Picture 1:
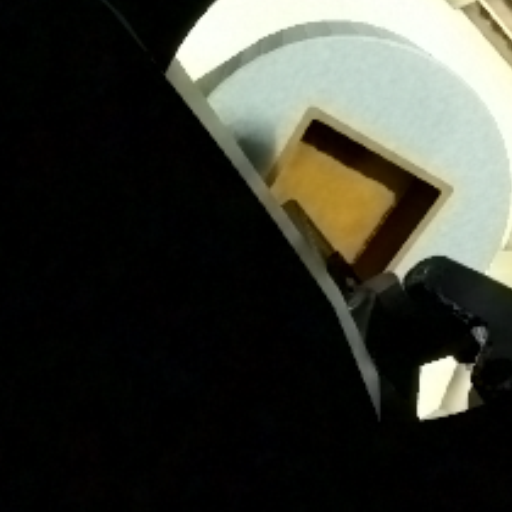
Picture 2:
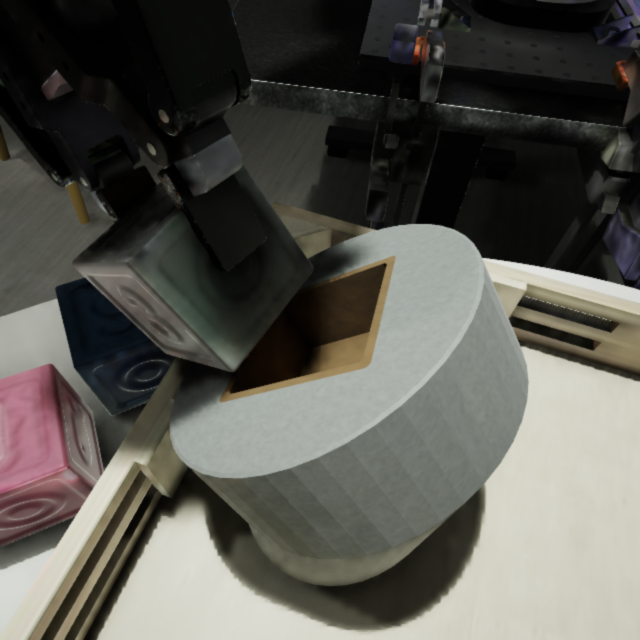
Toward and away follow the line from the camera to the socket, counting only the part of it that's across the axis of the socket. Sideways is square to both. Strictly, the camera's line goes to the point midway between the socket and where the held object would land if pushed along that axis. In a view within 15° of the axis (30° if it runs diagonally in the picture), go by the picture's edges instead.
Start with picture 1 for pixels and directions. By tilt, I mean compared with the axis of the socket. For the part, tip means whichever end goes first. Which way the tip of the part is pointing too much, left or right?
It points too much to the left.
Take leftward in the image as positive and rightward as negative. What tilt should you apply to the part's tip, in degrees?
-6°
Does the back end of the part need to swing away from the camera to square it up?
No
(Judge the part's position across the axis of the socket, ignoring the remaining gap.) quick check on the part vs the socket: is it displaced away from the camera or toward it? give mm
away from the camera, 21.5 mm
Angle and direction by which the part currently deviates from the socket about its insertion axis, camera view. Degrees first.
25° clockwise
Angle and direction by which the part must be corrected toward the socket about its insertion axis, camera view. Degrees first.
25° counterclockwise
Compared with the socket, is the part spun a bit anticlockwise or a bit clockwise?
clockwise
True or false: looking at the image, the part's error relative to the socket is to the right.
False
